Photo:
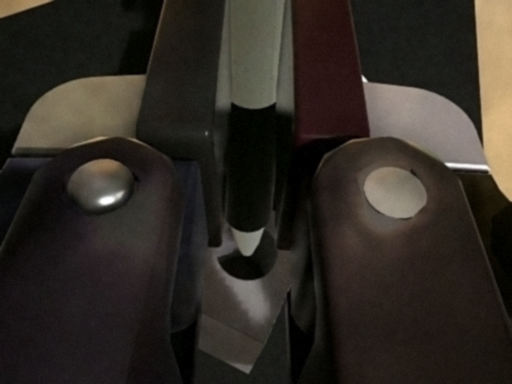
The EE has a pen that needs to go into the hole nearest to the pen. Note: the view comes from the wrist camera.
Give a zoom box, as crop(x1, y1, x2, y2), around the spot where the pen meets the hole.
crop(180, 150, 350, 320)
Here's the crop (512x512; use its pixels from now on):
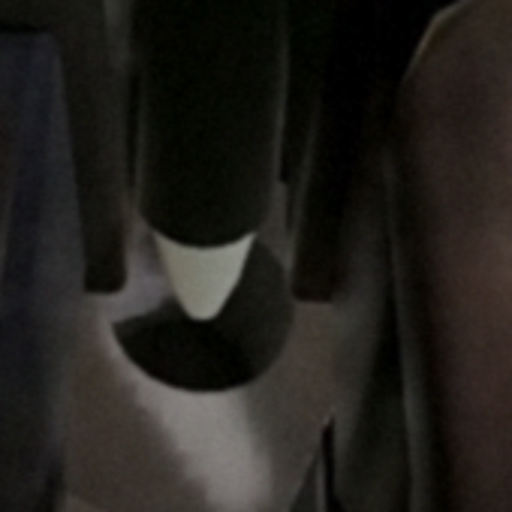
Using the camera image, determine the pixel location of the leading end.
(201, 301)
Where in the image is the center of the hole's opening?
(201, 303)
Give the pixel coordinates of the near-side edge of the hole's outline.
(179, 390)
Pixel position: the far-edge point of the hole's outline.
(222, 222)
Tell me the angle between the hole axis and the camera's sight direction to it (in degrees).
25
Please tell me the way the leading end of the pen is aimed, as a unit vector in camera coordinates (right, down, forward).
[-0.03, 0.60, 0.80]
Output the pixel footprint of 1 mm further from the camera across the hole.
10.3
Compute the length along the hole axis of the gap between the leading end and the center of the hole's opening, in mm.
1.0
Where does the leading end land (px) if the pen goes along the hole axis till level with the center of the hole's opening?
(200, 306)
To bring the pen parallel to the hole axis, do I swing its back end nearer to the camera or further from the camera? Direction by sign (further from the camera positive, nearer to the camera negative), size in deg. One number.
-4
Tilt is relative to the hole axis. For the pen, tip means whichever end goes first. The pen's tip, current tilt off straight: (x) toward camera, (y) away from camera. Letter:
x
